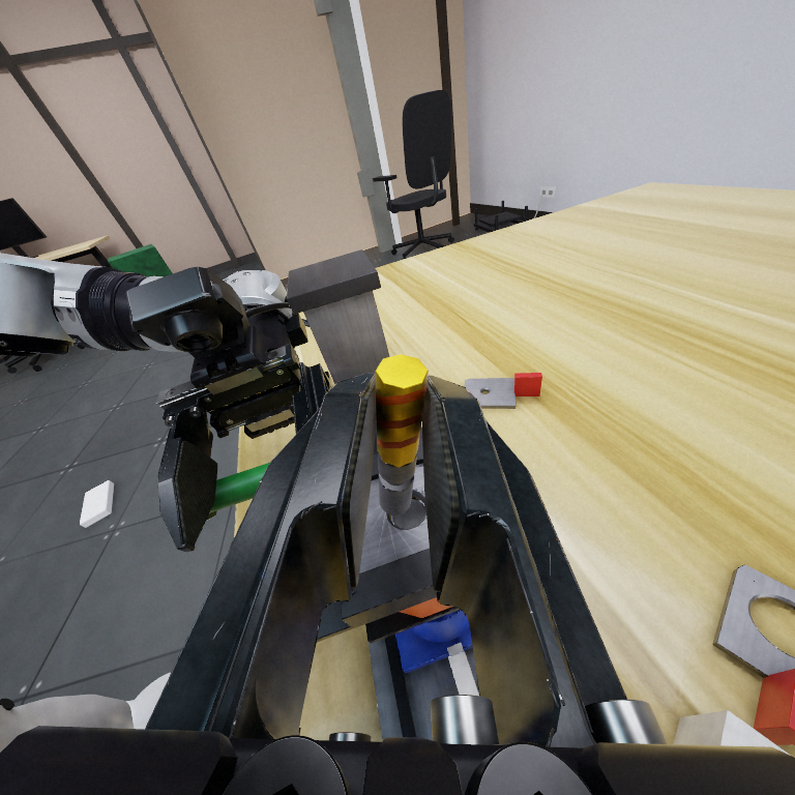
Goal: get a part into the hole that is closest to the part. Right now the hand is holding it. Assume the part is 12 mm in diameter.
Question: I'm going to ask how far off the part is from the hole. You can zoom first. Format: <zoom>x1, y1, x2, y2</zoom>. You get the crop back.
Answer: <zoom>320, 390, 470, 540</zoom>
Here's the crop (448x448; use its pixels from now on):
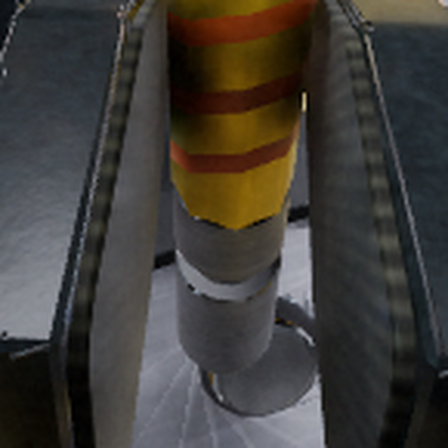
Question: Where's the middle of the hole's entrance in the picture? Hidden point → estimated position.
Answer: (258, 353)
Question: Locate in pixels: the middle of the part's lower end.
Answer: (224, 337)
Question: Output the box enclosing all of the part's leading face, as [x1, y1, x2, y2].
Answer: [180, 297, 267, 379]
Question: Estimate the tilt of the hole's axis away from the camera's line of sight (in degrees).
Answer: 30.2
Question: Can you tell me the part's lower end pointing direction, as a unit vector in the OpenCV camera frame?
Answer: [-0.03, 0.71, 0.71]
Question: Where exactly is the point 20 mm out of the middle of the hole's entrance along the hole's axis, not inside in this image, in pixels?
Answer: (228, 269)
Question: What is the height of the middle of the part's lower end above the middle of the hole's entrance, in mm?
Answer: 8.2
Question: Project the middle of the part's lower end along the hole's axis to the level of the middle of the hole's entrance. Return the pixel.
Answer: (236, 368)
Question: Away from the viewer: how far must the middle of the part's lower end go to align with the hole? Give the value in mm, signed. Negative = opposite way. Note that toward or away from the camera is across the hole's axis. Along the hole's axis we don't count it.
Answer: 0.8
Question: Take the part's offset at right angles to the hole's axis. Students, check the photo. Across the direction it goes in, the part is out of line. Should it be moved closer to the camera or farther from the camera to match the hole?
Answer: Farther
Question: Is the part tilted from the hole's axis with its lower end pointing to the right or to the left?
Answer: left
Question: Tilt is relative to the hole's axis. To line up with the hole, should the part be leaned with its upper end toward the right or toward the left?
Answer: Its upper end should be leaned toward the left.
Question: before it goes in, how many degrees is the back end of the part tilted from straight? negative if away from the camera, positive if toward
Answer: +7.8°
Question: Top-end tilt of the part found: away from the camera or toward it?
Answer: The top end is tilted 7.8° toward the camera.
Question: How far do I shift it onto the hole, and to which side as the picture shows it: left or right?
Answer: 3.5 mm to the right
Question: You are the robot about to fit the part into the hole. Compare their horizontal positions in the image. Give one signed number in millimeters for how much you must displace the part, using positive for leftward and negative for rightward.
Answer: -3.5 mm
